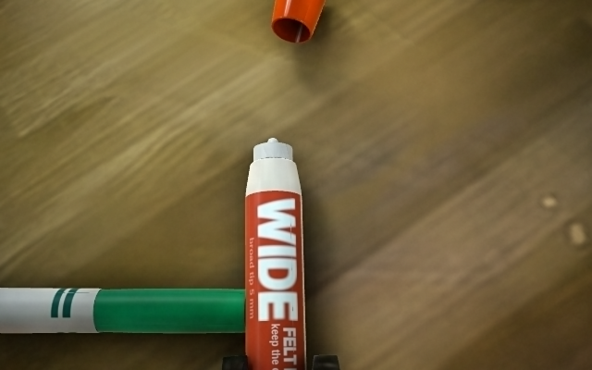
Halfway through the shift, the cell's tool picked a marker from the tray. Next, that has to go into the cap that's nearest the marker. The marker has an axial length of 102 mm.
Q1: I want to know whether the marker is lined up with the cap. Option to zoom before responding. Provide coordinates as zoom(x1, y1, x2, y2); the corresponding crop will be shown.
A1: zoom(80, 0, 390, 310)
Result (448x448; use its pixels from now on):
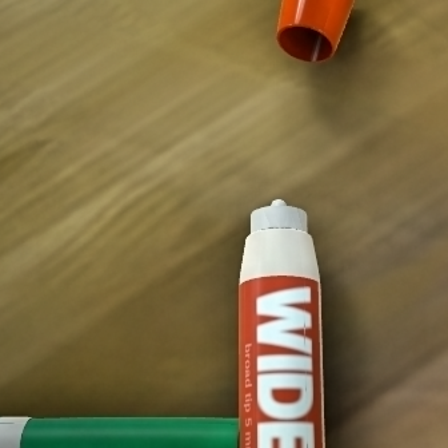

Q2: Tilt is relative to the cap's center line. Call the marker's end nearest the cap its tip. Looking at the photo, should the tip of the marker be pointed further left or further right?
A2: It should be pointed further right.

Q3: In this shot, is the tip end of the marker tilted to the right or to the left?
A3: It's tilted to the left.

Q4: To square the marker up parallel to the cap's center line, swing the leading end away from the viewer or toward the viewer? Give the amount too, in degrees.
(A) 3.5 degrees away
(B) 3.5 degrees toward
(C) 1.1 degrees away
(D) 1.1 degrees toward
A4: A

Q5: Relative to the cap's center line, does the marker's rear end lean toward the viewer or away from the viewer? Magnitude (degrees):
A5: 3.5 degrees away

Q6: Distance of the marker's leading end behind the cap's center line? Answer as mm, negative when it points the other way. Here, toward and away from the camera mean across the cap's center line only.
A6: 2.7

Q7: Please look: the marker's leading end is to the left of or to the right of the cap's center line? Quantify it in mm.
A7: 3.5 mm right

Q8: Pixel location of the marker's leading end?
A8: (278, 199)

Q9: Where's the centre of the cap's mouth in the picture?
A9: (305, 44)

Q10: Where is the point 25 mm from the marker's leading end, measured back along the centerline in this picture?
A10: (280, 306)

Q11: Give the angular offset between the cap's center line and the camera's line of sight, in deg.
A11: 55.2

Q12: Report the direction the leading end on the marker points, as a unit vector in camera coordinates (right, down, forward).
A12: [-0.02, -0.96, 0.28]

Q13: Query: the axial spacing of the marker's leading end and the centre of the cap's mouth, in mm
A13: 40.3

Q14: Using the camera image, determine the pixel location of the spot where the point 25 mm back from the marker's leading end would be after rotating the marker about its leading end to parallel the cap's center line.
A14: (251, 300)

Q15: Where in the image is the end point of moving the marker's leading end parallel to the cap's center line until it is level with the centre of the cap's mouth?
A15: (317, 54)
